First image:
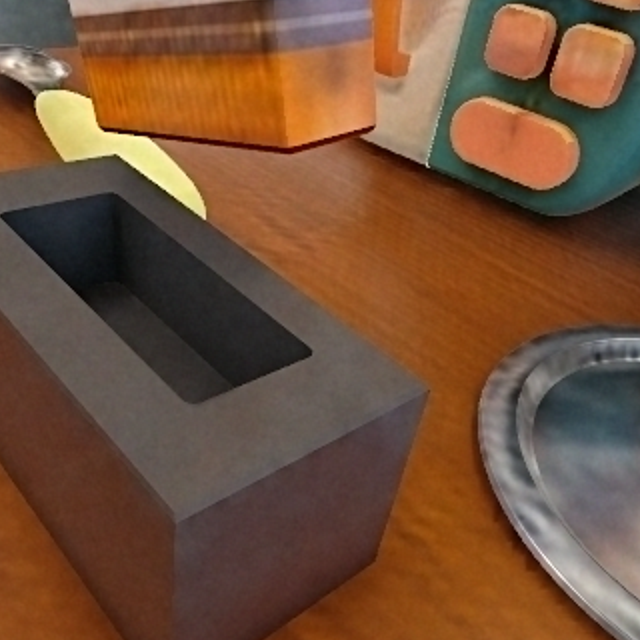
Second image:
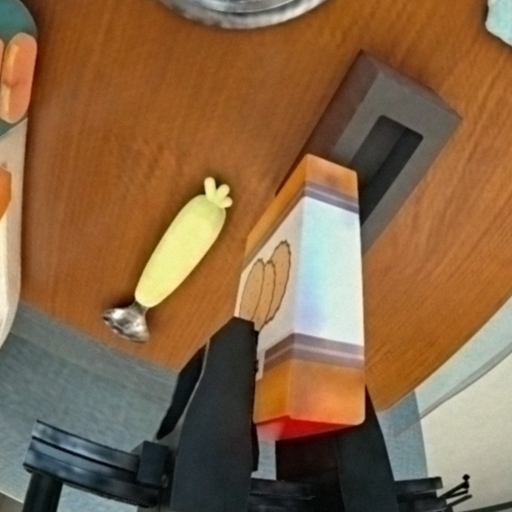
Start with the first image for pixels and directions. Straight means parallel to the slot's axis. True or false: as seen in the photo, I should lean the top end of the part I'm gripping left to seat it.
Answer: False
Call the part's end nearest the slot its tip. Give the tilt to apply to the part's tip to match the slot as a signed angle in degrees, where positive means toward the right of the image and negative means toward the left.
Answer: -12°
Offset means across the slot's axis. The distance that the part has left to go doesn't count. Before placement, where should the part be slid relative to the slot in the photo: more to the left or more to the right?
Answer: It should be slid more to the left.
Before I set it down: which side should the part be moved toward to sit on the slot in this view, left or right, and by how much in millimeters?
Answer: Left, 10 millimeters
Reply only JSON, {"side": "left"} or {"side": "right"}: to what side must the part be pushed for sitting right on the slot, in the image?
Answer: {"side": "left"}
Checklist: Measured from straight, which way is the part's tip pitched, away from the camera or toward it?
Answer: The tip is pitched 12° toward the camera.
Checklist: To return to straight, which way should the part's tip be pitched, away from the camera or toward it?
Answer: The tip should be pitched 12° away from the camera.
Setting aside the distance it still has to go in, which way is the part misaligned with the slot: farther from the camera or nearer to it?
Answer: Farther
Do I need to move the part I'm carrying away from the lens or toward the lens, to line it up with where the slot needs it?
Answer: I need to move it toward the lens.
